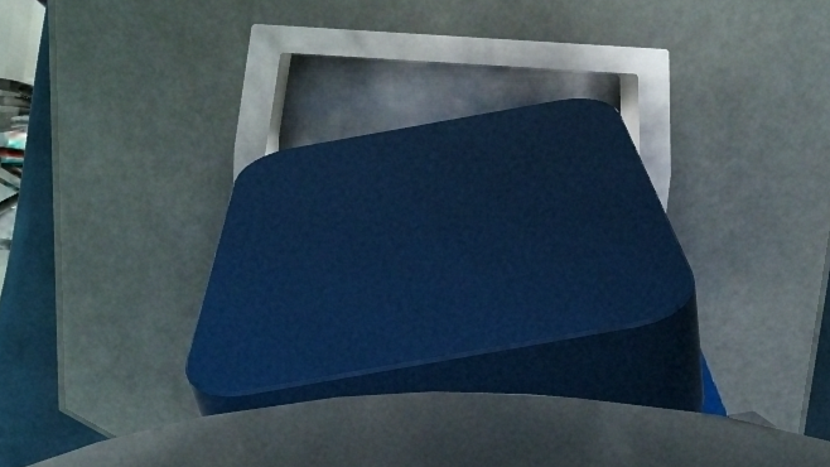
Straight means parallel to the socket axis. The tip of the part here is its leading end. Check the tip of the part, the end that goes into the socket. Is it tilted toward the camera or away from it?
Toward the camera
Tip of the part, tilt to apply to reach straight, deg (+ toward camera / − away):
-13°
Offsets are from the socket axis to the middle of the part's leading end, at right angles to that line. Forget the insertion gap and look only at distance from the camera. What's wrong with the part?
Too far from the camera.
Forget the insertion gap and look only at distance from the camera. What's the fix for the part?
Move it toward the camera.
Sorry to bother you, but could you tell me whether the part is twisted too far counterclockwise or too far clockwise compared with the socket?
Counterclockwise
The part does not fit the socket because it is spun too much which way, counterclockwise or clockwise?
counterclockwise
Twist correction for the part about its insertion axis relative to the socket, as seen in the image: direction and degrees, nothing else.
clockwise 14°
